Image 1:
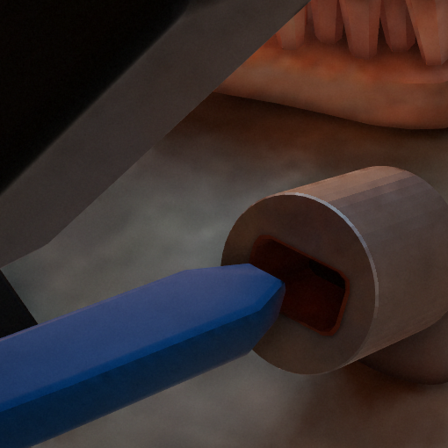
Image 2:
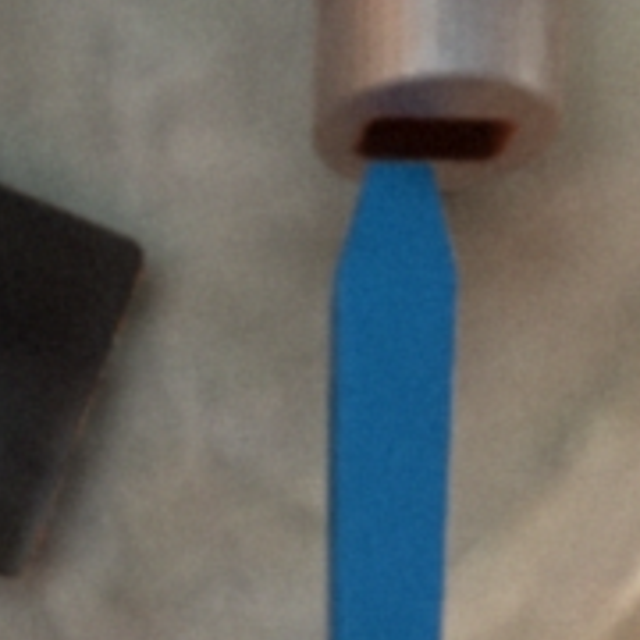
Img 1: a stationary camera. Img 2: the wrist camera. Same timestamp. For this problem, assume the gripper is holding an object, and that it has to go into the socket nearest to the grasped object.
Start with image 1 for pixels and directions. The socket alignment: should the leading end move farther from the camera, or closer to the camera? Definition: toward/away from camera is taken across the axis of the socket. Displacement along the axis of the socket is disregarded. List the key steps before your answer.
Image 1: leading end at (262, 293), socket at (295, 285)
Image 2: leading end at (395, 172), socket at (434, 139)
Let g be the gap along the axis, d the offset away from image 1's camera, and s the offset downward in image 1
s ≈ -0.6 mm
In image 1 it looks 5.6 mm out along the axis: 0.57 g + 0.82 d = 5.6
In image 2 it looks 3.2 mm out along the axis: 0.92 g + 0.2 d + 0.34 s = 3.2
Solving: g = 2.6 mm, d = 5.0 mm
Answer: closer
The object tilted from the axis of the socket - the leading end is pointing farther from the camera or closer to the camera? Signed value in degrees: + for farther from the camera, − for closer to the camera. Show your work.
If it were straight, the object would be seen about 36° from end-on
It's seen about 36° from end-on
Its rear end leans 36 - 36 = 0°
Answer: 0
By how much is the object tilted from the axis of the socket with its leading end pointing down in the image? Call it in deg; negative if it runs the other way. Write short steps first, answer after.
Leading end at (262, 293)
50 mm back along its center line: (63, 373)
If it were straight, that would be at (63, 366)
The difference has a component of 6.6 px down in the image
At about 7.22 px/mm, that's 6.6 / 7.22 = 0.9 mm
Its rear end leans asin(0.9 / 50) = 1° that way, so its leading end points up in the image
Answer: -1
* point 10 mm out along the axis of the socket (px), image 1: (261, 297)
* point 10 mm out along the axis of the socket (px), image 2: (431, 227)
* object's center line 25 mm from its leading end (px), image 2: (390, 384)
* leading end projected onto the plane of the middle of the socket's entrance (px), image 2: (396, 149)
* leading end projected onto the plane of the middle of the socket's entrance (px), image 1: (270, 290)
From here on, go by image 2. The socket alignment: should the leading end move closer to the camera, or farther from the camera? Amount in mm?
2.1 mm closer
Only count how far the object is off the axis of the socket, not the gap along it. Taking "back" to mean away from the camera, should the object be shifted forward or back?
forward
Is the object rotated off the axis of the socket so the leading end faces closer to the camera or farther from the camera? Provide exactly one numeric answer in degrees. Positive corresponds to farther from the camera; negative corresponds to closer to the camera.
-1
